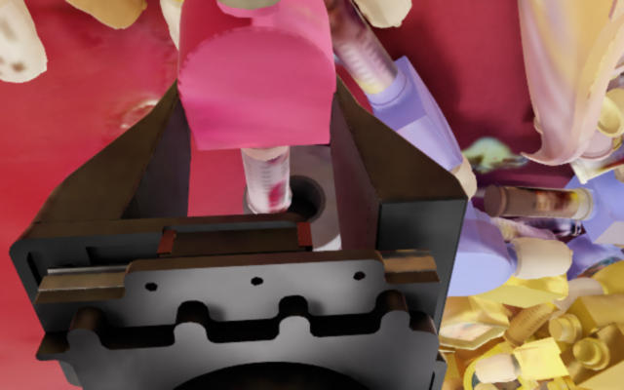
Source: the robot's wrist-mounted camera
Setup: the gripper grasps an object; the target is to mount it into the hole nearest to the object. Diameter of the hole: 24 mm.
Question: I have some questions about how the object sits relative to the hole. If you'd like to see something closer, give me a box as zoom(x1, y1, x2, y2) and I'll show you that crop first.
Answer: zoom(190, 70, 360, 240)
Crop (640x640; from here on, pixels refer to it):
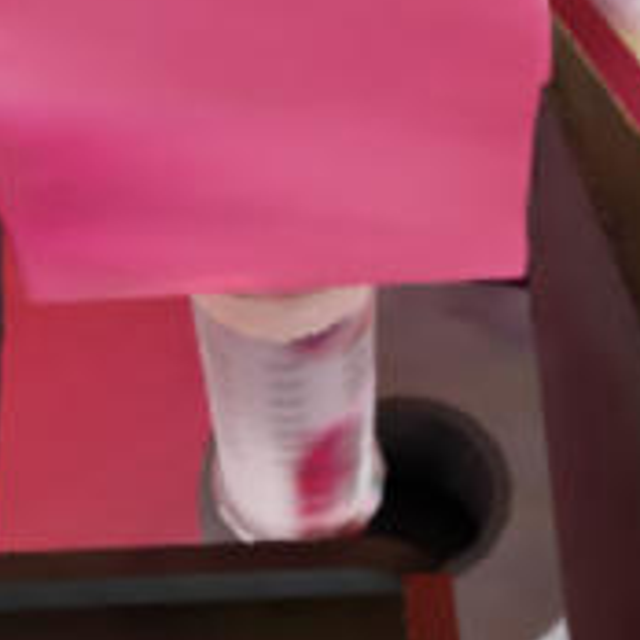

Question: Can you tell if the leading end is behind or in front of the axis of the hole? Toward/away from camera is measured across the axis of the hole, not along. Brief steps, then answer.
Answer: Leading end at (299, 481), hole at (406, 490)
Gap along the axis ≈ 1.2 mm
Pushed straight in, it lands at (299, 485)
Its miss has a component of 5.8 px away from the viewer
Scale that way ≈ 6.57 px/mm
Offset = 5.8 / 6.57 = 0.9 mm
Answer: Behind

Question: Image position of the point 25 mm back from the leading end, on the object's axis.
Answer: (291, 397)

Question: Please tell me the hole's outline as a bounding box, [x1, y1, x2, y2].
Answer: [319, 412, 493, 570]

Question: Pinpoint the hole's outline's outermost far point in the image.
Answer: (404, 411)

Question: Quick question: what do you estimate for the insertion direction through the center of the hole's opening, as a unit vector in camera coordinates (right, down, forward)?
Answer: [-0.05, 0.43, 0.90]

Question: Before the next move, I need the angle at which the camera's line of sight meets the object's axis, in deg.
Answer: 25

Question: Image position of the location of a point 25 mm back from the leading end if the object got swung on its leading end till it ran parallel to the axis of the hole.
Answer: (293, 396)
